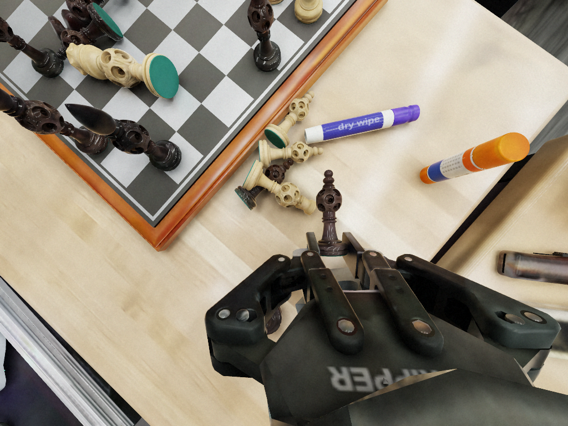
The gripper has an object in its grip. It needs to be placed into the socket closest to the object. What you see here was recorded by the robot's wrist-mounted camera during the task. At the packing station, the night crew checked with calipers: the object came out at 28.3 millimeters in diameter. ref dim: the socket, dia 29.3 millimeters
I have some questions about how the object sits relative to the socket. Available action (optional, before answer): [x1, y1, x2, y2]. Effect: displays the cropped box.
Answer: [230, 120, 450, 340]
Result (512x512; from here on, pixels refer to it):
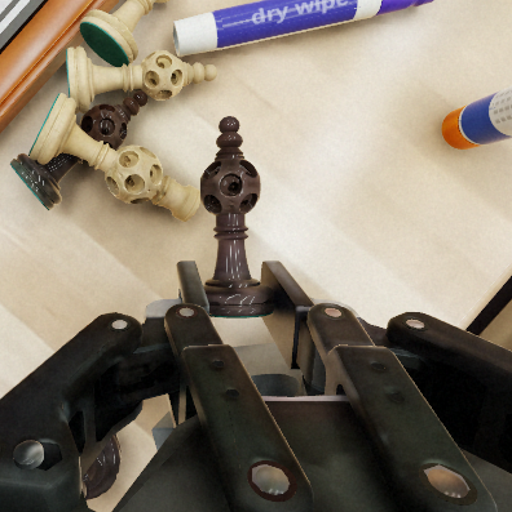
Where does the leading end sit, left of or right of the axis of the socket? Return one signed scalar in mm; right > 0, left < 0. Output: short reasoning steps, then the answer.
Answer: Leading end at x=232, y=311, socket at x=254, y=391
Gap along the axis ≈ 26.6 mm
Pushed straight in, it lands at x=254, y=385
Its miss has a component of 1.9 px right
Scale that way ≈ 2.97 px/mm
Offset = 1.9 / 2.97 = 0.6 mm
So: 0.6
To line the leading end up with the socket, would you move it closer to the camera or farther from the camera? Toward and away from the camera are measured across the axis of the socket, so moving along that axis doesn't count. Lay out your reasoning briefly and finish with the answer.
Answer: Leading end at x=232, y=311, socket at x=254, y=391
Gap along the axis ≈ 26.6 mm
Pushed straight in, it lands at x=254, y=385
Its miss has a component of 6.2 px farther from the camera
Scale that way ≈ 1.14 px/mm
Offset = 6.2 / 1.14 = 5.4 mm
So: Closer
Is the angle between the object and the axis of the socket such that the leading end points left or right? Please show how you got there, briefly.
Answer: Leading end at x=232, y=311
50 mm back along its center line: x=227, y=170
If it were straight, that would be at x=192, y=175
The difference has a component of 35.3 px right
At about 2.86 px/mm, that's 35.3 / 2.86 = 12.3 mm
Its back end leans asin(12.3 / 50) = 14° that way, so its leading end points left
So: Left
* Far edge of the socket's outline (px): x=249, y=376
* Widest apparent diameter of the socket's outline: 89 px
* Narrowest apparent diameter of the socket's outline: 35 px
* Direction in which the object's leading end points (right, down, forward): [0.02, 1.00, -0.04]
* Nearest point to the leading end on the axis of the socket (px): x=231, y=314
